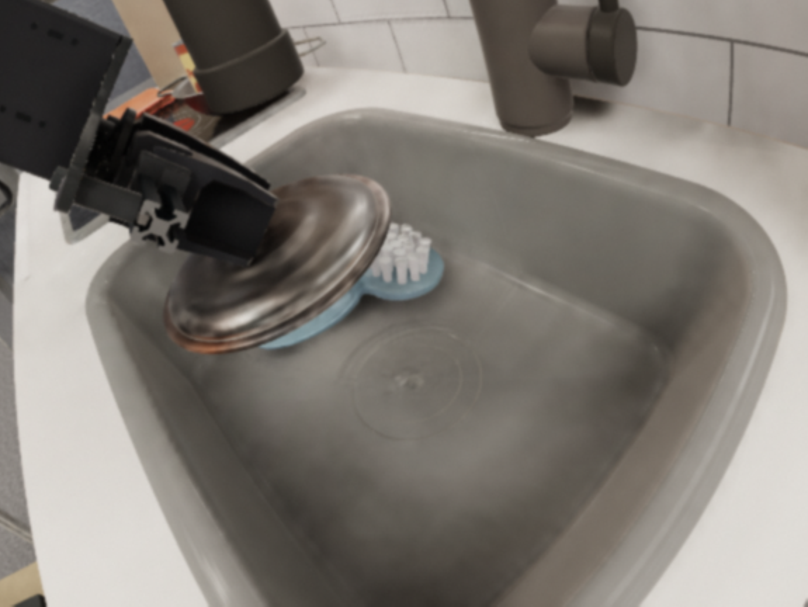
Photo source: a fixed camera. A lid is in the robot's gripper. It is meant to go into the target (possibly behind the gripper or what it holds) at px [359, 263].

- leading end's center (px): (270, 254)
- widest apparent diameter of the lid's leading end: 259 px
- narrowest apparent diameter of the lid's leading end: 126 px
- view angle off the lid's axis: 62°
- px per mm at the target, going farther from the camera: 1.9
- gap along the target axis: 6.2 mm
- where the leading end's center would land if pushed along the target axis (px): (277, 266)
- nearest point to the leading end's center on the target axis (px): (353, 250)
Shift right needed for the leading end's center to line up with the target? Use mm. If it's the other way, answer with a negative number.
25.8
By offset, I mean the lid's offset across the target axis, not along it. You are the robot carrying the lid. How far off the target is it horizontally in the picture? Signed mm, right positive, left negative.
-25.8 mm
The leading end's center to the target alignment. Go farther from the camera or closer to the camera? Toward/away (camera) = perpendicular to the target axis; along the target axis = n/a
closer
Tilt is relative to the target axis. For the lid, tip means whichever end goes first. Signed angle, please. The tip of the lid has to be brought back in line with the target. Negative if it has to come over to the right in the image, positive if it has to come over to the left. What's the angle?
6°
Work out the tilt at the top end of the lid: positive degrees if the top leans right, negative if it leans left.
-6°
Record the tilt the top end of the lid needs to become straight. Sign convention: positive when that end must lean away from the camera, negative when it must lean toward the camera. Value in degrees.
-5°
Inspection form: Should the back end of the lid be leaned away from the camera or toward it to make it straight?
The back end should be leaned 5° toward the camera.
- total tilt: 8°
